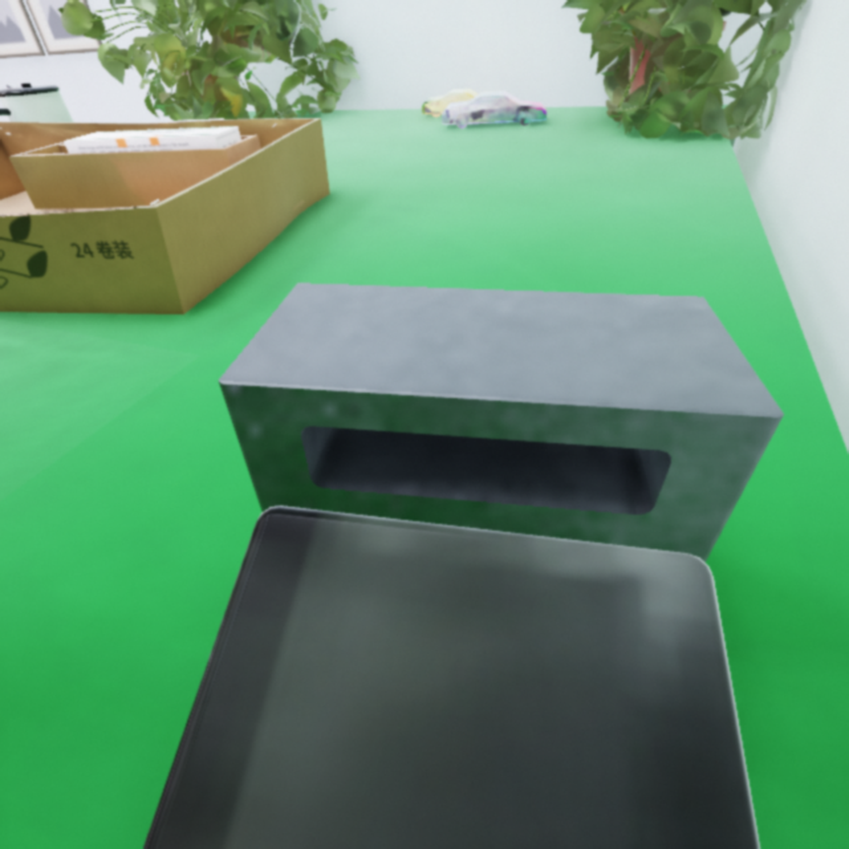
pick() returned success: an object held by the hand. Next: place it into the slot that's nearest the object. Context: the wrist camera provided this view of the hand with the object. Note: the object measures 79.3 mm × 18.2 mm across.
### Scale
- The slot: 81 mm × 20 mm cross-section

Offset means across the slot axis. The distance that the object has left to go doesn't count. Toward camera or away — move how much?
3.4 mm away from the camera.
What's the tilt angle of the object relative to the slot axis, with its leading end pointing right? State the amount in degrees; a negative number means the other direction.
1
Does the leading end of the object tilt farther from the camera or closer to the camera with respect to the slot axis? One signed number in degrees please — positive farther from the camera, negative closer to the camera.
-18
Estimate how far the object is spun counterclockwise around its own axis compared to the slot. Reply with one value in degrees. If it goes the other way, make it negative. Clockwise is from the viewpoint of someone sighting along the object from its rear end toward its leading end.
-1
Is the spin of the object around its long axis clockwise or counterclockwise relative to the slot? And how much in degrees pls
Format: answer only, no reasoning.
Clockwise, 1 deg
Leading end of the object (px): [473, 541]
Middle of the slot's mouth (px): [476, 471]
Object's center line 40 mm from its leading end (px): [449, 803]
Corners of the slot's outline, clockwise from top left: [298, 425], [675, 451], [650, 516], [312, 487]
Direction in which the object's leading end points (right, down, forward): [0.14, -0.83, 0.55]
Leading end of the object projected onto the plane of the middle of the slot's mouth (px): [479, 460]
